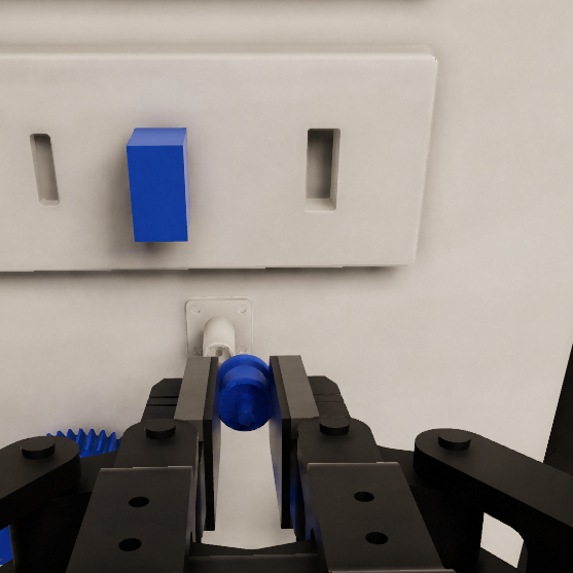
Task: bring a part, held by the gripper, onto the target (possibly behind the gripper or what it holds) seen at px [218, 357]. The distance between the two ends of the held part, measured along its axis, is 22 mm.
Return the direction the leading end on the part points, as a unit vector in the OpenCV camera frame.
[-0.04, -0.33, 0.94]

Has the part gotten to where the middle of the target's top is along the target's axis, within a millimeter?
no

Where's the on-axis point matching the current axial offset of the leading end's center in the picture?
(218, 390)

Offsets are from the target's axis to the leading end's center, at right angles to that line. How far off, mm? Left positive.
-6.1 mm

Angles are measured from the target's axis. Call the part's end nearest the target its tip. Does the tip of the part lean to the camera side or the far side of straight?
It leans to the far side, by 10°.

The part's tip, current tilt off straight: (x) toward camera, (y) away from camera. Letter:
y

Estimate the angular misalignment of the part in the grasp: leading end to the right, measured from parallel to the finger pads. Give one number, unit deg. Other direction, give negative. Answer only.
0

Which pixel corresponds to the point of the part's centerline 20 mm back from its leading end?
(245, 416)

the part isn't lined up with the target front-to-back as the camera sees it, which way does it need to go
back, away from the camera

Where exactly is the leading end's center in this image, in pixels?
(244, 380)

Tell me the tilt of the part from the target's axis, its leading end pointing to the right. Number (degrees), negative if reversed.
+1

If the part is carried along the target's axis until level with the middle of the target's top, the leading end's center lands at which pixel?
(242, 348)

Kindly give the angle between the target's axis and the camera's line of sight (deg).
30°
